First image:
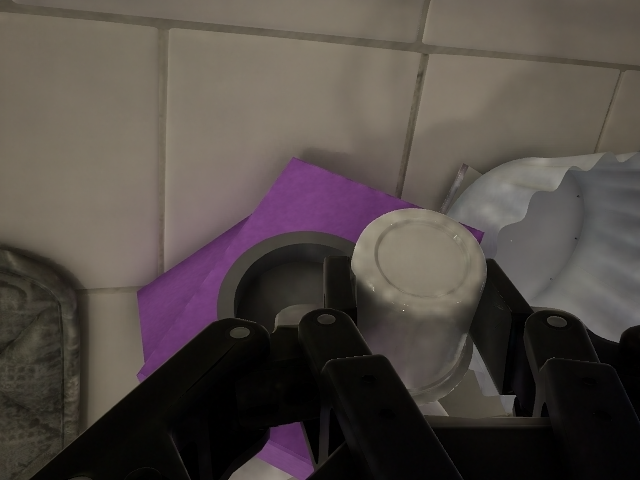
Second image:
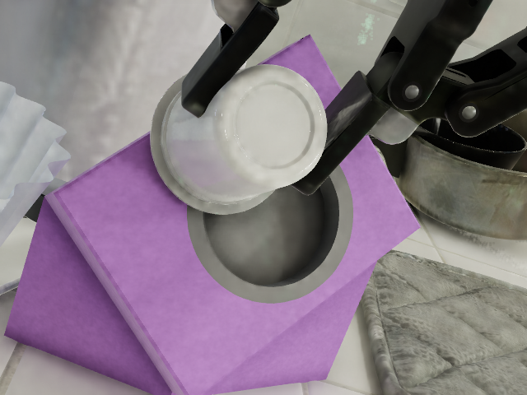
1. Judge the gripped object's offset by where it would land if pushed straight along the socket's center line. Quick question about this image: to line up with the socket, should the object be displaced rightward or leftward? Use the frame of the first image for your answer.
It should be displaced leftward.
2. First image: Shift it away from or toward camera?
Away
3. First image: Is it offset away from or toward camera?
Toward
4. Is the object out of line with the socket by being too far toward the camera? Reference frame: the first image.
Yes
